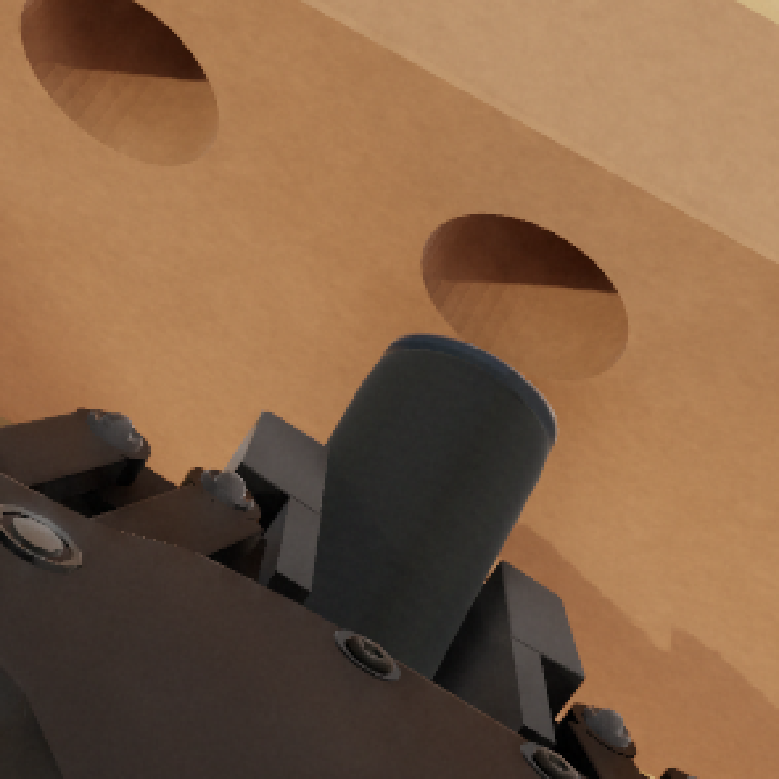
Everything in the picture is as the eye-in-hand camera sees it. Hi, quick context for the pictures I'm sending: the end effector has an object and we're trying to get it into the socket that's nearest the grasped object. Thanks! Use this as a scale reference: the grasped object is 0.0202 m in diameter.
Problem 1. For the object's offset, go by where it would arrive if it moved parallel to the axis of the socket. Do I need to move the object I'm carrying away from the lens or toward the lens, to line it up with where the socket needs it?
I need to move it toward the lens.
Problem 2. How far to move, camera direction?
2.3 mm toward the camera.
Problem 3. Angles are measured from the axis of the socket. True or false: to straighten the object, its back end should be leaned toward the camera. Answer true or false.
true
